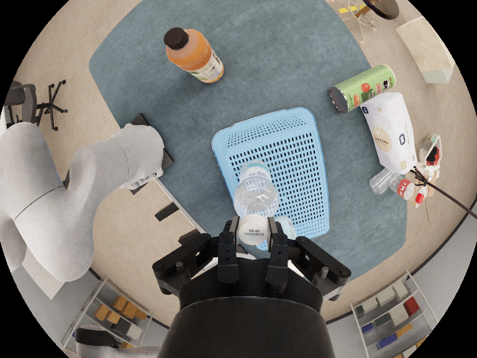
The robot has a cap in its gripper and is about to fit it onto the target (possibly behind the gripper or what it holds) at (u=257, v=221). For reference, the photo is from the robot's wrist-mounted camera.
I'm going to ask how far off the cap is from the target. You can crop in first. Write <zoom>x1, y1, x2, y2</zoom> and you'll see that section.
<zoom>200, 180, 300, 280</zoom>
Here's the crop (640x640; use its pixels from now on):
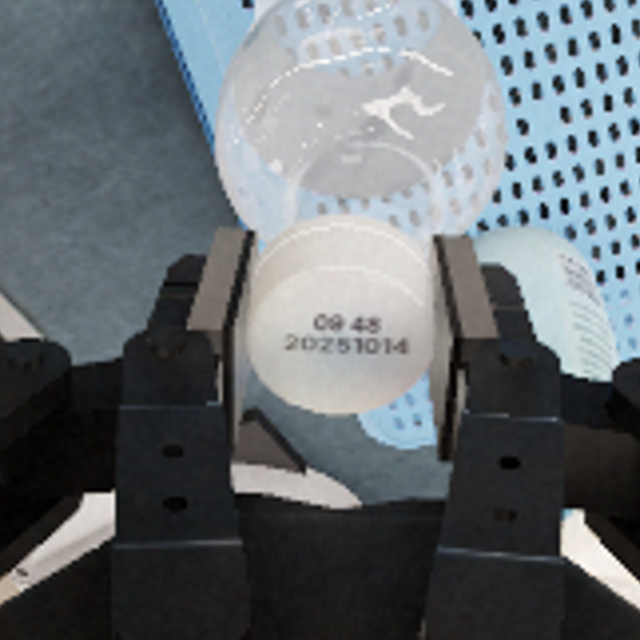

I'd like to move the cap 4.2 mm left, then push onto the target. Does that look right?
Not yet. That move goes the wrong way. Swing the cap's rear end 3° away from the camera, pivoting on its leading end. Shift the cap 4.2 mm right. Then push it straight on.
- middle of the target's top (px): [366, 263]
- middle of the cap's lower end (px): [341, 292]
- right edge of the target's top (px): [439, 261]
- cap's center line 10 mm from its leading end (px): [340, 328]
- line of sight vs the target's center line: 36°
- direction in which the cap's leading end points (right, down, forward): [0.08, -0.32, 0.94]
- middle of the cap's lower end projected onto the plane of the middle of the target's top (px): [341, 262]
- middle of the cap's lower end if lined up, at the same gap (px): [367, 294]
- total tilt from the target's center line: 3°
